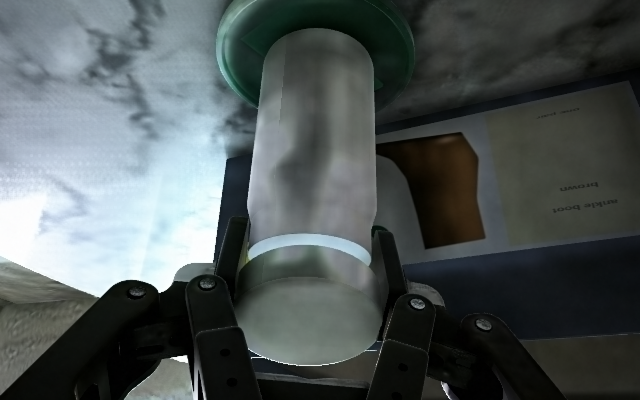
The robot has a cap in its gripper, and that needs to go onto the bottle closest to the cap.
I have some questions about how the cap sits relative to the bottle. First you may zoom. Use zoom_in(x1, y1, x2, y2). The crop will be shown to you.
zoom_in(210, 110, 480, 380)
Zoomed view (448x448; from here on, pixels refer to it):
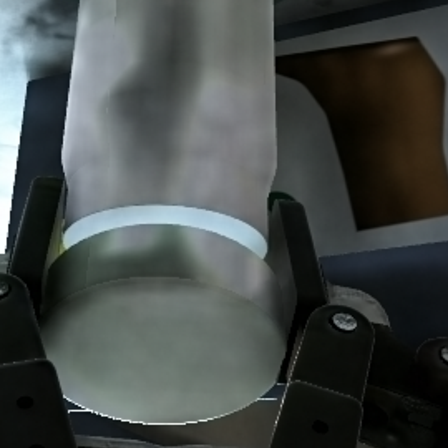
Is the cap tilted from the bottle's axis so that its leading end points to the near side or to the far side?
far side
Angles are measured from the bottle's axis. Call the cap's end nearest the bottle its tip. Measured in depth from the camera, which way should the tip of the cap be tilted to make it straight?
Toward the camera
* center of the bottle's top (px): [165, 248]
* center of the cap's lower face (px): [161, 304]
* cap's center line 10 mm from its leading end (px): [159, 346]
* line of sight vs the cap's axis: 53 degrees
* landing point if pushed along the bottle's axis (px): [164, 248]
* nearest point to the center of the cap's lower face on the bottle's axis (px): [162, 304]
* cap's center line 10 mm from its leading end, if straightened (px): [159, 353]
